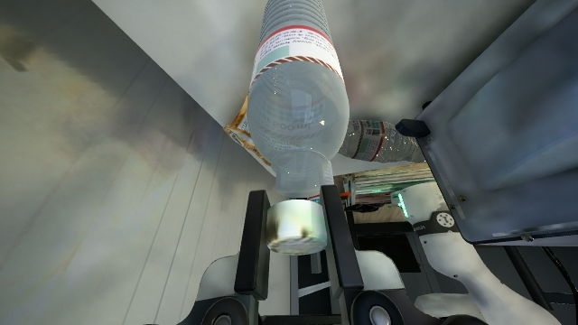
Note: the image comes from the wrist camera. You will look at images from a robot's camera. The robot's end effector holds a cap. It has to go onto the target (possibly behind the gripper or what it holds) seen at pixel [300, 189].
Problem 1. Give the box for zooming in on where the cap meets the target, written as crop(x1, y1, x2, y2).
crop(250, 160, 360, 270)
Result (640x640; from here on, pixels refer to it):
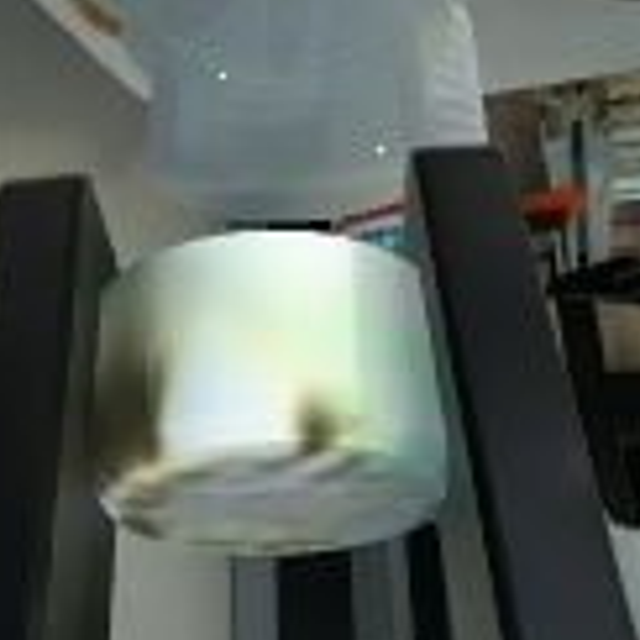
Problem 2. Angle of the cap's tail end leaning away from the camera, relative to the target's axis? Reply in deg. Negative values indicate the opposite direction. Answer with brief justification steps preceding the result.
If it were straight, the cap would be seen about 76° from end-on
It's seen about 64° from end-on
Its tail end leans 76 - 64 = 12° towards the camera, so its leading end points away from the camera
So: -12
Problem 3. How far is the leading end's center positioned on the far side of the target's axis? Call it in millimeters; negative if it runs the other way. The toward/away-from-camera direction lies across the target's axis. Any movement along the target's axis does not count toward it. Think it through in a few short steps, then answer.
Leading end at (266, 318), target at (289, 174)
Gap along the axis ≈ 11.7 mm
Pushed straight on, it lands at (263, 181)
Its miss has a component of 7.0 px away from the camera
Scale that way ≈ 4.39 px/mm
Offset = 7.0 / 4.39 = 1.6 mm
So: 1.6
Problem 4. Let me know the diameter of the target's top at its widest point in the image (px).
286 px
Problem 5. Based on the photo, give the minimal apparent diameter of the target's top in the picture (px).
109 px
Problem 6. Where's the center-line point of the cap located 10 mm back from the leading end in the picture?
(272, 446)
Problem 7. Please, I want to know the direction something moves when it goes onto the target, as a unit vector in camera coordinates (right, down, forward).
[0.00, -0.86, 0.51]
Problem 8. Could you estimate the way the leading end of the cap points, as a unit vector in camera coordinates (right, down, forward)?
[-0.01, -0.73, 0.68]
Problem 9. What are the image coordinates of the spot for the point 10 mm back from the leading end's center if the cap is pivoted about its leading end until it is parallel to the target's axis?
(269, 453)
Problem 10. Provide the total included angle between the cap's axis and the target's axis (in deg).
12°
